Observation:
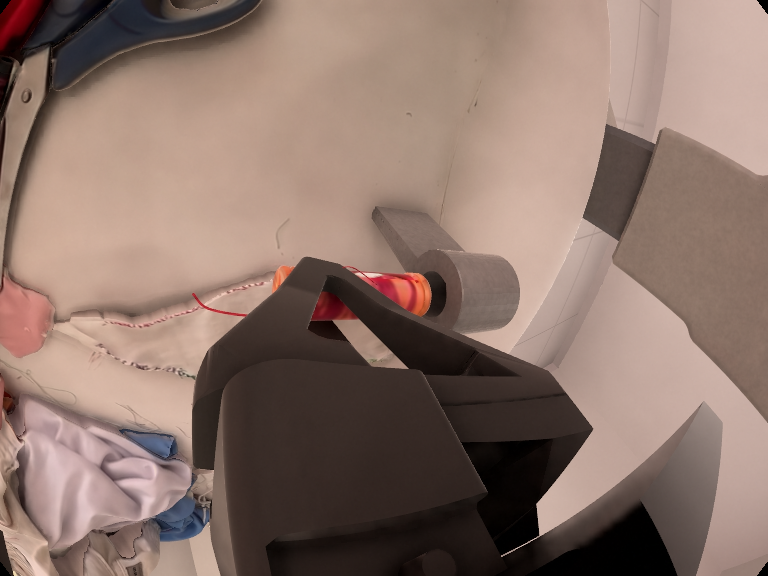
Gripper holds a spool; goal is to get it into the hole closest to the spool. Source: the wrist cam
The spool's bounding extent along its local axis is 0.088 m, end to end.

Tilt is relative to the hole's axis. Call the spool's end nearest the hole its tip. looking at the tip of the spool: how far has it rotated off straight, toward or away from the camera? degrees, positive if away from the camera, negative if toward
+5°
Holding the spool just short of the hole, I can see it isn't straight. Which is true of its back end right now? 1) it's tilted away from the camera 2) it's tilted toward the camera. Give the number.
2
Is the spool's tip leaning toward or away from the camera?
It's leaning away from the camera.
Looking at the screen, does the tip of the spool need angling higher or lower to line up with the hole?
Higher
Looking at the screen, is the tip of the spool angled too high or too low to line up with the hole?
Too low
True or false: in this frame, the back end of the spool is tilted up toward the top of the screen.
True
